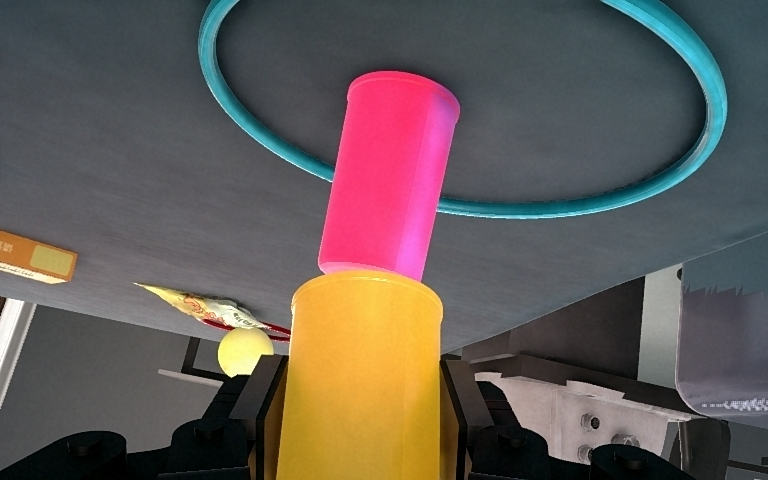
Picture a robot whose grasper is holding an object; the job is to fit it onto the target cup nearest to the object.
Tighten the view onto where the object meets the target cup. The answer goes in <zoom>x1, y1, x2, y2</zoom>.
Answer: <zoom>260, 140, 600, 480</zoom>
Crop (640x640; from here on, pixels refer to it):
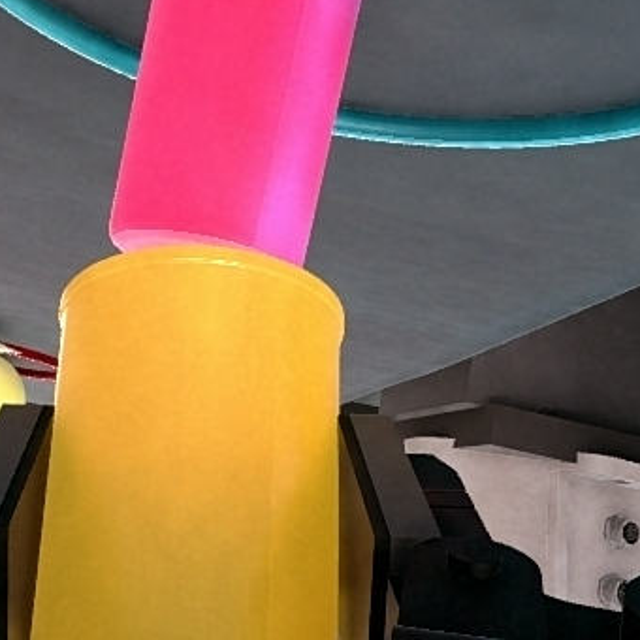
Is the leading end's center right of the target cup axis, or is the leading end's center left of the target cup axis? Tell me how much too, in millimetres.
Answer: right, 1 mm
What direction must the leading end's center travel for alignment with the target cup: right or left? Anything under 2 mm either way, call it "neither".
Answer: neither
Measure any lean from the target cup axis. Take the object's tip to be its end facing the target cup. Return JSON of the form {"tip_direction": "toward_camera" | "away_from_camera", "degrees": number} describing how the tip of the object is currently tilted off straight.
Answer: {"tip_direction": "away_from_camera", "degrees": 18}
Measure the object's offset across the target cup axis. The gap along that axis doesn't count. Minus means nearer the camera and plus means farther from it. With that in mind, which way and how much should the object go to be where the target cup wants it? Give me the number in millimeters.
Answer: +12 mm
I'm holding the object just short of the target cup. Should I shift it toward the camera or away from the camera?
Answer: I should shift it away from the camera.
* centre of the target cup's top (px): (203, 262)
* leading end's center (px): (202, 316)
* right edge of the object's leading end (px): (341, 328)
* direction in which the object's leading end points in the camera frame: [0.04, -0.83, 0.55]
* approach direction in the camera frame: [0.19, -0.94, 0.28]
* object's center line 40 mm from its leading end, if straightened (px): (138, 633)
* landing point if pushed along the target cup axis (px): (216, 246)
